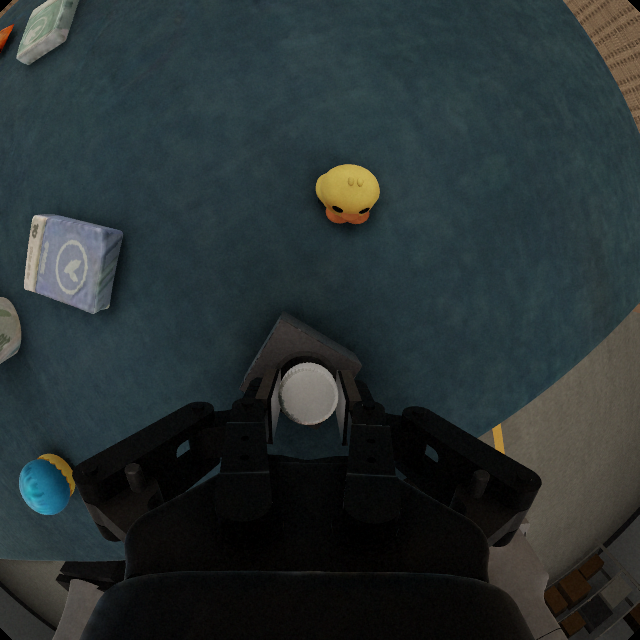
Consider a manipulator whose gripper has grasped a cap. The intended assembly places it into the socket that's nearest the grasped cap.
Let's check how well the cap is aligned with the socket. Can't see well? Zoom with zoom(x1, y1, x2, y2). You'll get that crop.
zoom(240, 330, 360, 450)
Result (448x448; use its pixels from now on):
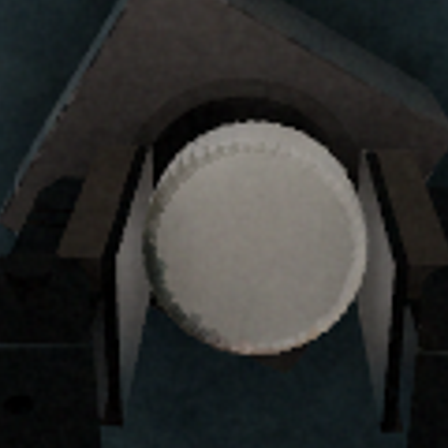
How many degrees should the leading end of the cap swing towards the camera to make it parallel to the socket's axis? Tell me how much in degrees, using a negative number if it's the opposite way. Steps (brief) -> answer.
If it were straight, the cap would be seen about 24° from end-on
It's seen about 11° from end-on
Its rear end leans 24 - 11 = 13° nearer to the camera, so its leading end points further from the camera
Answer: 13
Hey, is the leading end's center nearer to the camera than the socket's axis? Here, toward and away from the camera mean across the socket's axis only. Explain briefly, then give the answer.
Leading end at (254, 224), socket at (242, 195)
Gap along the axis ≈ 7.2 mm
Pushed straight in, it lands at (253, 204)
Its miss has a component of 10.2 px further from the camera
Scale that way ≈ 6.21 px/mm
Offset = 10.2 / 6.21 = 1.6 mm
Answer: no
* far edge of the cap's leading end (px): (262, 324)
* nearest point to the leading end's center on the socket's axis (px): (244, 214)
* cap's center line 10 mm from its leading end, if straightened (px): (257, 255)
